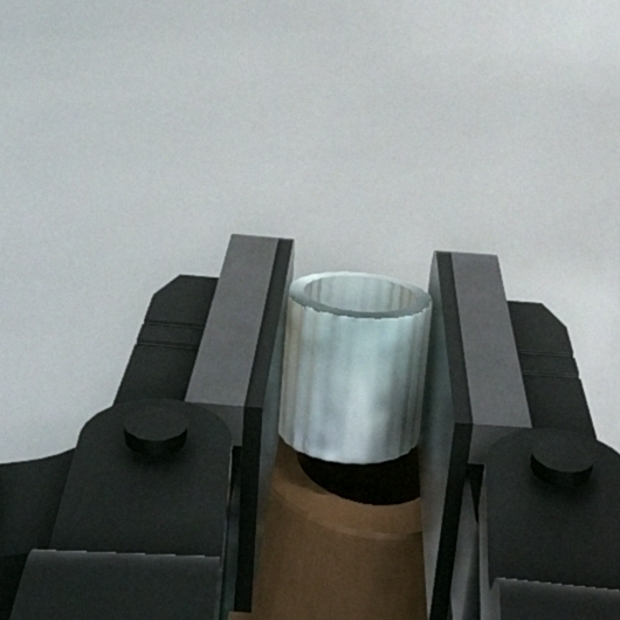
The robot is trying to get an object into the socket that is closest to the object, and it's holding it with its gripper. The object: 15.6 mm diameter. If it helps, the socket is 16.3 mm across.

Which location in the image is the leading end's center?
[347, 435]
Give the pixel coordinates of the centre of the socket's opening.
[365, 461]
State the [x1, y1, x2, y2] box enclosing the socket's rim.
[296, 421, 434, 505]
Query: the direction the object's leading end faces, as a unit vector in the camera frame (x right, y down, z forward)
[-0.09, 0.95, 0.29]
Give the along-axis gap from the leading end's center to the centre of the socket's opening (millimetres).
7.7 mm
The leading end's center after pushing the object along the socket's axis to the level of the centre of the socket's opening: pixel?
[334, 492]
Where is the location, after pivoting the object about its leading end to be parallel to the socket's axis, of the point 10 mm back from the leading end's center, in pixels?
[365, 358]
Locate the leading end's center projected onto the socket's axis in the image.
[378, 407]
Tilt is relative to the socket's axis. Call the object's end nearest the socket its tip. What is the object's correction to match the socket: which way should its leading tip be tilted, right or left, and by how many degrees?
Left, 8 degrees
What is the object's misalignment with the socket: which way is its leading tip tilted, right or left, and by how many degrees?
Right, 8 degrees
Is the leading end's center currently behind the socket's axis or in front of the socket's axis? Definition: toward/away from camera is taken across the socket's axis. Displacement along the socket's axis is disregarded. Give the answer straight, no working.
in front
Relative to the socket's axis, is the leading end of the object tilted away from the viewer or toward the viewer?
toward
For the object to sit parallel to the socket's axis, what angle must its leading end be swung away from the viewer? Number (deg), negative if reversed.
9
